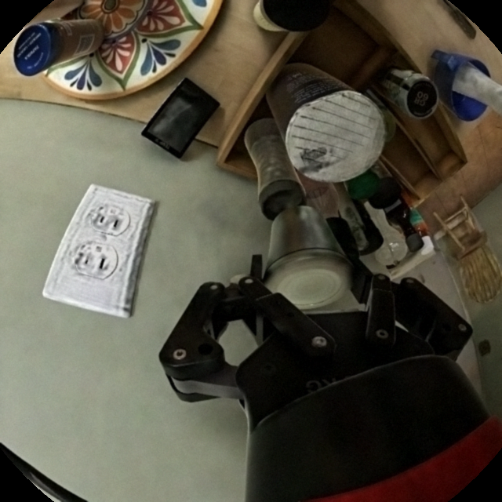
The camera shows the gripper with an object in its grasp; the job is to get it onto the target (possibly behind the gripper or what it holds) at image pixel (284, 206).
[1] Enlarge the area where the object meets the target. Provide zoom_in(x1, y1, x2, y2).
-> zoom_in(220, 170, 380, 330)
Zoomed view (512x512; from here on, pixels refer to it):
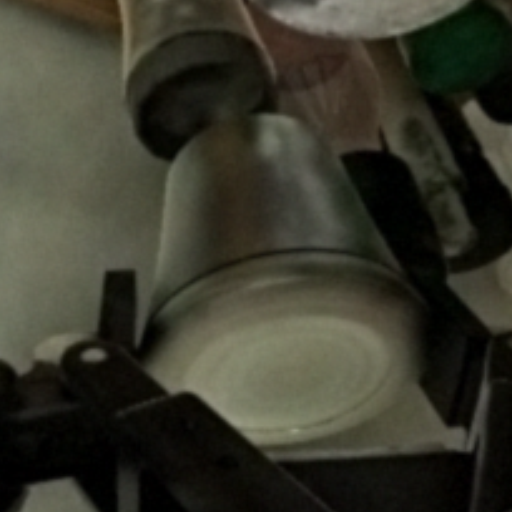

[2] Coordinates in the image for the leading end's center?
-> [254, 185]

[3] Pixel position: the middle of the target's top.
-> [206, 117]

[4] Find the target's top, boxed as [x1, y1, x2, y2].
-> [134, 61, 278, 166]

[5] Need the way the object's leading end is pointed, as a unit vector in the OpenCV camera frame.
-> [0.03, -0.74, 0.68]

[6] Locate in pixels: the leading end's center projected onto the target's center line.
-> [223, 192]

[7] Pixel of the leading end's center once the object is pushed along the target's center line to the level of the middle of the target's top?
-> [235, 111]

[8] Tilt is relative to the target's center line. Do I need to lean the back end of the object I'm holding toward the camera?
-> No.

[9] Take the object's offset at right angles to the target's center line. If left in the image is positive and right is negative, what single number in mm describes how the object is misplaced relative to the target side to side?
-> -8.8 mm
